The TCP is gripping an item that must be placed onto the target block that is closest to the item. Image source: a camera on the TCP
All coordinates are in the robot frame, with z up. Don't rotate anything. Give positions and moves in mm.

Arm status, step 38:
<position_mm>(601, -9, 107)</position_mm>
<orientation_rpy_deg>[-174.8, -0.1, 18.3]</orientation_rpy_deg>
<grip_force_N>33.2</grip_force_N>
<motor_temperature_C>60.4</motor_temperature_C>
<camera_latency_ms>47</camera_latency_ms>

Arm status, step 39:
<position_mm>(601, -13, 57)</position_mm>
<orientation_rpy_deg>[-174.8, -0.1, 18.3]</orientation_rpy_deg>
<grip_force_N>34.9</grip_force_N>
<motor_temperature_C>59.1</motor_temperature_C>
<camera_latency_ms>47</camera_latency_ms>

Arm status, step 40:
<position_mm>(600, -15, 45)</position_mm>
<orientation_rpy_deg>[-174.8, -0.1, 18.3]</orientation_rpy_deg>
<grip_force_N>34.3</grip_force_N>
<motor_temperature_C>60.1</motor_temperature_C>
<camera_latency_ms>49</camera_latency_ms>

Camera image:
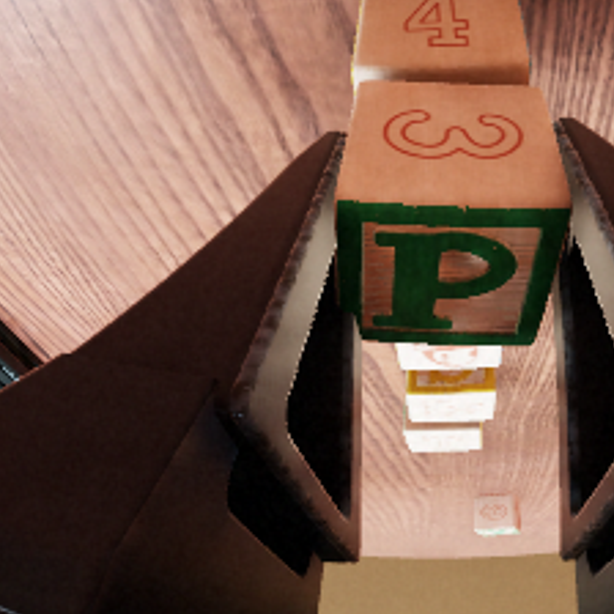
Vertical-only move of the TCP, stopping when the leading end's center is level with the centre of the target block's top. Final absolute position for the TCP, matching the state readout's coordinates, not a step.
(600, -15, 40)
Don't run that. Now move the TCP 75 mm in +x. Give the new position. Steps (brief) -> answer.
Now at (600, -15, 45)
Move by (75, 0, 0)
x: 600 + 75 = 675
y: -15 + 0 = -15
z: 45 + 0 = 45
Answer: (675, -15, 45)
